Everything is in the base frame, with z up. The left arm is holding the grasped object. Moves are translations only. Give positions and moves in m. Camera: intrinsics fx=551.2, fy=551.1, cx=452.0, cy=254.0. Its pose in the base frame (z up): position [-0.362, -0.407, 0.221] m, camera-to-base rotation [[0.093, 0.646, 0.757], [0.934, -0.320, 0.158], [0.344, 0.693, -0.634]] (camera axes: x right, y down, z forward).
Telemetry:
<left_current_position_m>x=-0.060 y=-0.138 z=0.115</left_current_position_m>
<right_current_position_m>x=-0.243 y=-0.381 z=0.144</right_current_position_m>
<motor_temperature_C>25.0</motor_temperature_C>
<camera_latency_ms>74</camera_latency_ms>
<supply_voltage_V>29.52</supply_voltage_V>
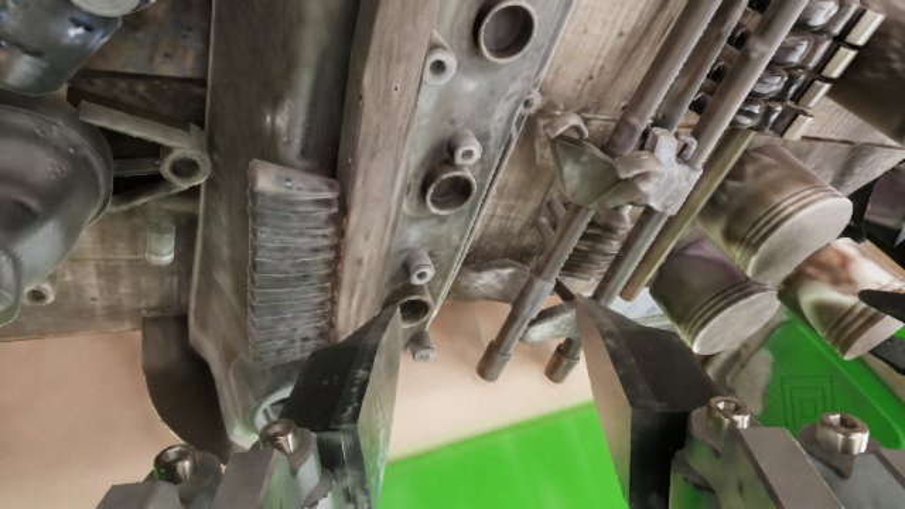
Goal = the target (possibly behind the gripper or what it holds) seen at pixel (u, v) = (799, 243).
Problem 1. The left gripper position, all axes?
x=-0.060 y=-0.138 z=0.115

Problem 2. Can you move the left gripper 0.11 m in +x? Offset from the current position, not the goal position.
x=0.110 y=0.000 z=0.000

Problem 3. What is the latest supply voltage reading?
29.52 V
